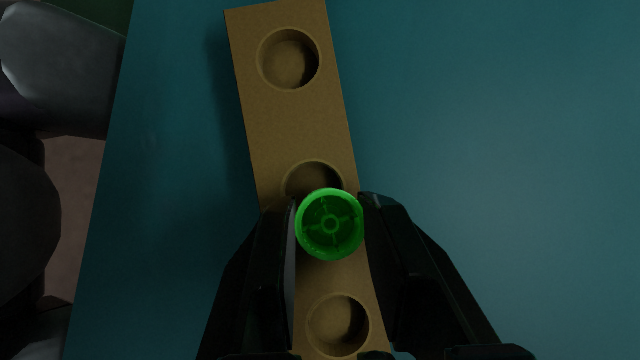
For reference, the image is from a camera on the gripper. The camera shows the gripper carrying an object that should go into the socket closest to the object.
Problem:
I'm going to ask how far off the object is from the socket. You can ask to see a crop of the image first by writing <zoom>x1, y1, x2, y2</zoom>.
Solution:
<zoom>200, 120, 390, 310</zoom>
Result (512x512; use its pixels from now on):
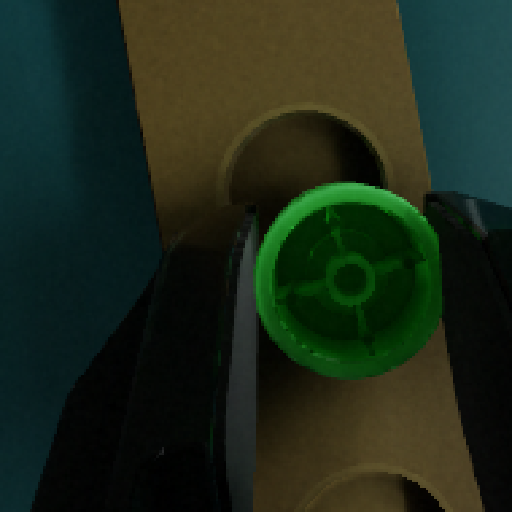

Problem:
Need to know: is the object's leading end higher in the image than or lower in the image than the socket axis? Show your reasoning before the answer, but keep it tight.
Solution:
Leading end at (344, 266), socket at (306, 193)
Gap along the axis ≈ 5.2 mm
Pushed straight in, it lands at (343, 262)
Its miss has a component of 68.8 px down in the image
Scale that way ≈ 6.09 px/mm
Offset = 68.8 / 6.09 = 11.3 mm
Answer: lower

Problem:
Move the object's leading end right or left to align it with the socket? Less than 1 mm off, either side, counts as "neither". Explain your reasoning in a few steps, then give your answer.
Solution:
Leading end at (344, 266), socket at (306, 193)
Gap along the axis ≈ 5.2 mm
Pushed straight in, it lands at (343, 262)
Its miss has a component of 37.2 px right
Scale that way ≈ 6.08 px/mm
Offset = 37.2 / 6.08 = 6.1 mm
Answer: left

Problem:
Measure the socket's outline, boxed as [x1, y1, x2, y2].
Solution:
[223, 111, 388, 275]

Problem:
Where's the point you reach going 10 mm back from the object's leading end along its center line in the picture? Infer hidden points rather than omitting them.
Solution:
(348, 275)

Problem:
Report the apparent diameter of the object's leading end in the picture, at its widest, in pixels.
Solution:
169

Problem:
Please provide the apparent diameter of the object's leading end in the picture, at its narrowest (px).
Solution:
166

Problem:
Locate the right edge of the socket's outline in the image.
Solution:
(388, 193)

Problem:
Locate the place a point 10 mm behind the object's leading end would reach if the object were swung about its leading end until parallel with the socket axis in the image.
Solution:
(348, 275)
